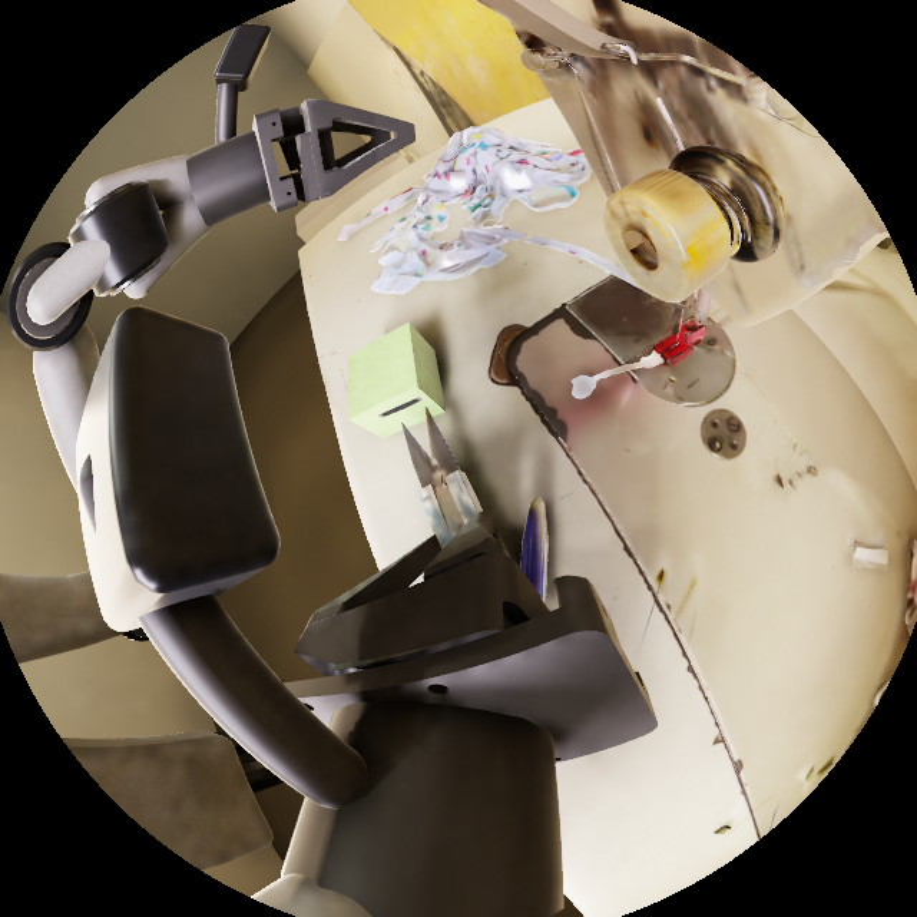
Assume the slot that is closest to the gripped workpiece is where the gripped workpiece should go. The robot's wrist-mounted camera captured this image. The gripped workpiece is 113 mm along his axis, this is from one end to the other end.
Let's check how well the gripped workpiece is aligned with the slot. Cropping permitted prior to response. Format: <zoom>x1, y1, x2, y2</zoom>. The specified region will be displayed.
<zoom>270, 340, 480, 550</zoom>
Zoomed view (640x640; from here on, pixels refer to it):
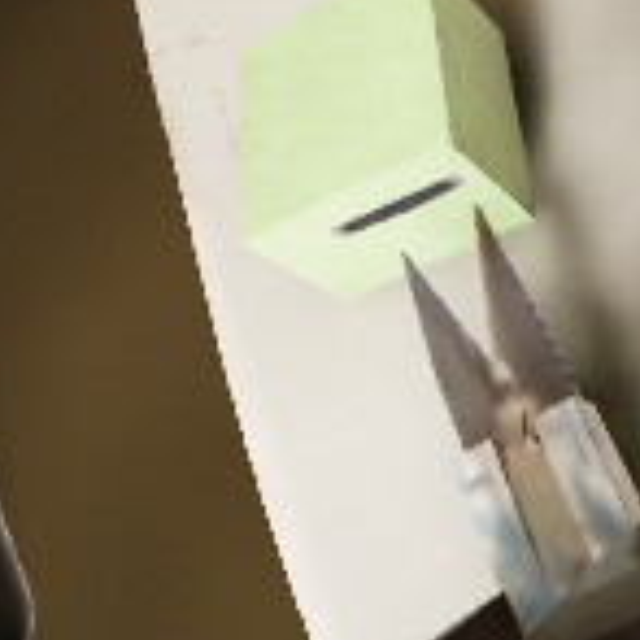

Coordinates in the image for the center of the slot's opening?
(397, 208)

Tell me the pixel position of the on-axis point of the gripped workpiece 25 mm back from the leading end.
(488, 345)

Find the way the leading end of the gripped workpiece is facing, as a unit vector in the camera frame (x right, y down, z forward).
[-0.39, -0.86, 0.32]

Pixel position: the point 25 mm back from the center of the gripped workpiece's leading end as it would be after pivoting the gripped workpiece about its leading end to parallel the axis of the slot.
(455, 352)

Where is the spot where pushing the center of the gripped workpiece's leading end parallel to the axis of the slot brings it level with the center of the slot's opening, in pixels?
(433, 192)

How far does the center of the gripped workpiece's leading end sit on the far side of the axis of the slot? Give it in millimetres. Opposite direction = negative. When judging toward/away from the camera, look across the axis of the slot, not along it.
-3.8

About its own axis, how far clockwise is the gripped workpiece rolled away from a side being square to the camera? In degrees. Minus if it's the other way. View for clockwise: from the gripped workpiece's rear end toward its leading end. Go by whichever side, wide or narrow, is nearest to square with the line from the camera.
-21

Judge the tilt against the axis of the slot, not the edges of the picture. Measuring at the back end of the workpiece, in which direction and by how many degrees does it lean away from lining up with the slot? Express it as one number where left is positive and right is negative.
-13°

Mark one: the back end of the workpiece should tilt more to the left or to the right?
left

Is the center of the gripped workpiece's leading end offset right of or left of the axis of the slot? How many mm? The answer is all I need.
6.9 mm right

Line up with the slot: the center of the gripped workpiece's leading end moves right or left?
Left

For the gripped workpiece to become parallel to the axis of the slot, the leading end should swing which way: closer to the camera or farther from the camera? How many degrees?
2° farther

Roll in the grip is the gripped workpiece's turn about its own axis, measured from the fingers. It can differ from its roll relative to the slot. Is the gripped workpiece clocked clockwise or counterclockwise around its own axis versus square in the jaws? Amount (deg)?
1° counterclockwise

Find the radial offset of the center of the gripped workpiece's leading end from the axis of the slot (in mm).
7.9
